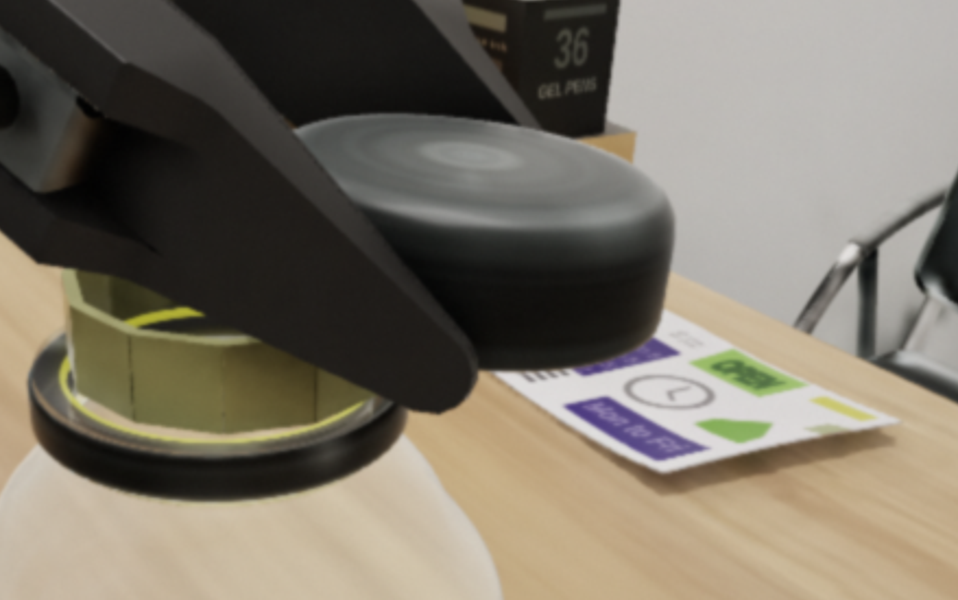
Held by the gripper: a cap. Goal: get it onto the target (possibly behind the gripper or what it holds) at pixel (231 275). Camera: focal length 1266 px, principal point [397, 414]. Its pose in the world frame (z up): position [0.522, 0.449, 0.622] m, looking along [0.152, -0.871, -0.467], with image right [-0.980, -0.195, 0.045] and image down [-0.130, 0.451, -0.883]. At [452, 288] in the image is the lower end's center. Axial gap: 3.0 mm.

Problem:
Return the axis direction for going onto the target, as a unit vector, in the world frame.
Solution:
[0.00, 0.00, -1.00]

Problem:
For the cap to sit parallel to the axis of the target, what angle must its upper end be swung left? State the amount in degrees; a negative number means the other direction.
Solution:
4

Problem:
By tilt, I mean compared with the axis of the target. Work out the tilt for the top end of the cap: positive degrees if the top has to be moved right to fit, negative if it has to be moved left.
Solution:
-4°

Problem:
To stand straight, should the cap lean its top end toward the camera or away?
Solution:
toward

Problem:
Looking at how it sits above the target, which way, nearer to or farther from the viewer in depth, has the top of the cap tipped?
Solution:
Away from the viewer

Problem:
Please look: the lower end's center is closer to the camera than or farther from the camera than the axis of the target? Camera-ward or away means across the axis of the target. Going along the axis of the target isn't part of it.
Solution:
Closer

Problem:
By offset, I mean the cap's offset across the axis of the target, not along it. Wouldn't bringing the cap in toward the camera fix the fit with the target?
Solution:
No

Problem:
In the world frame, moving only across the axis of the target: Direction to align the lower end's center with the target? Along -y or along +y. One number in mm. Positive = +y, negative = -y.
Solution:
-4.1

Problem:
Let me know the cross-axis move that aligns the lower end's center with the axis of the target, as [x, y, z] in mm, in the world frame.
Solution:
[24.1, -4.1, 0.0]

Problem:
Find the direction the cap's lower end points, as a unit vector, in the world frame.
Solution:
[0.05, 0.05, -1.00]
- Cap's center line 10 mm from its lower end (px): [465, 190]
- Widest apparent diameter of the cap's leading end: 419 px
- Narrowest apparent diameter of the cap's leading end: 143 px
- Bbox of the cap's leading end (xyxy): [245, 223, 659, 375]
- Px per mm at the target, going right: 9.5
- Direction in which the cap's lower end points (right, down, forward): [-0.11, 0.90, 0.43]
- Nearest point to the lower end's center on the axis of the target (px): [230, 248]
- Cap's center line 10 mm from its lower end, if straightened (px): [459, 191]
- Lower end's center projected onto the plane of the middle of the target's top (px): [450, 317]
